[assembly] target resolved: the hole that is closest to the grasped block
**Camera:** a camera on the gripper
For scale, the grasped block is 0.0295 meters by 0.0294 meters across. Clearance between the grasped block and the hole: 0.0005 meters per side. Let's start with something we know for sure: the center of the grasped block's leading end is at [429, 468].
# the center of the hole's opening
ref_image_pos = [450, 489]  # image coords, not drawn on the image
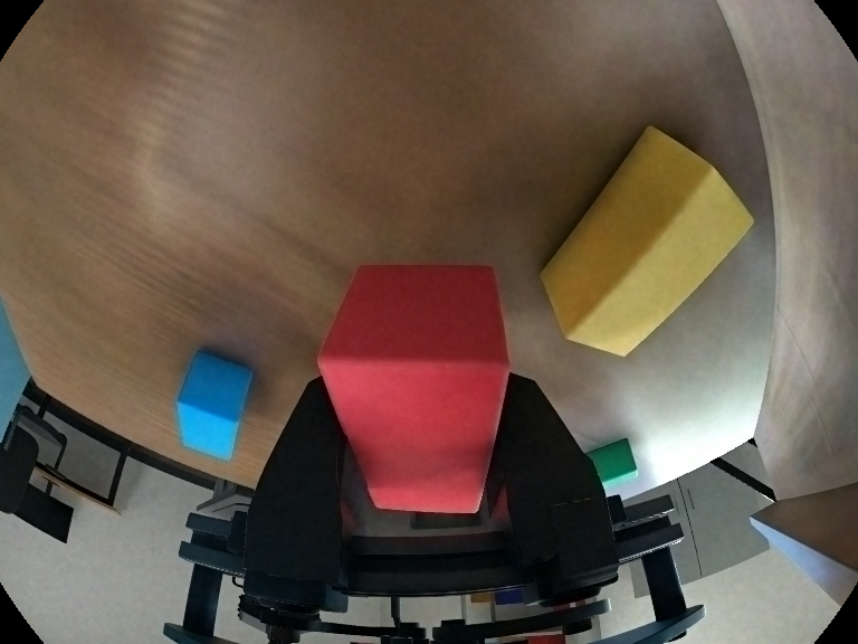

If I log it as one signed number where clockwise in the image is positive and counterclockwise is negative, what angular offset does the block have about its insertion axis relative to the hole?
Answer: 6°
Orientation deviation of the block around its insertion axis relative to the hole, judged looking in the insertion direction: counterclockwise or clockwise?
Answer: clockwise
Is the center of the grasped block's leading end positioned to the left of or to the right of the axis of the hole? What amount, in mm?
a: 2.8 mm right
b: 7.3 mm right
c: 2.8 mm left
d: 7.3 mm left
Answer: d
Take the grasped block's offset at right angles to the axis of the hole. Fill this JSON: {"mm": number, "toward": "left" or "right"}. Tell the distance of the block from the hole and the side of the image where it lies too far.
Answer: {"mm": 7.3, "toward": "left"}
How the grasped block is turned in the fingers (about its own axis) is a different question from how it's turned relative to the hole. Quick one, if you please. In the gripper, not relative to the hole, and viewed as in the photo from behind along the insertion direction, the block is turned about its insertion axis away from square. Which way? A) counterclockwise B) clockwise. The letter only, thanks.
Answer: B
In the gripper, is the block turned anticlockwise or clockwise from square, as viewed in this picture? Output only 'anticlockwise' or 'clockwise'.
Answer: clockwise
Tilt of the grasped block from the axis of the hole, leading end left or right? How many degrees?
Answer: Right, 1°
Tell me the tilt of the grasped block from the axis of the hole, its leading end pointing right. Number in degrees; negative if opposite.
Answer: 1
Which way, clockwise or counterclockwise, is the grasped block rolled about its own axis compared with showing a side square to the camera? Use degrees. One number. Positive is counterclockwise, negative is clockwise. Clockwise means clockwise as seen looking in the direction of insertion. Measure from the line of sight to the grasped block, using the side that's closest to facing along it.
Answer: -7
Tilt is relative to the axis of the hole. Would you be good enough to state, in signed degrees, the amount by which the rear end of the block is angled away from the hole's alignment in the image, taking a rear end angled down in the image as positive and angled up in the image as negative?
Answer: -8°
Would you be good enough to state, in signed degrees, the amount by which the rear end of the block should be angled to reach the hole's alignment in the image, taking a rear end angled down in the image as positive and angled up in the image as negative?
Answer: +8°
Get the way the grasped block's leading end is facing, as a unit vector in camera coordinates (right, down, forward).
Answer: [0.03, 0.78, 0.63]
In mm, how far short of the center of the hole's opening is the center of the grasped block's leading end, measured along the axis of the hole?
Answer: 28.0 mm
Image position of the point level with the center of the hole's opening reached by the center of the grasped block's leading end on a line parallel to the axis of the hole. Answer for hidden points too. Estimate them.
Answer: [430, 491]
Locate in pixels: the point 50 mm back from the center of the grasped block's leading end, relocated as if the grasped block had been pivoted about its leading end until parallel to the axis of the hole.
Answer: [424, 380]
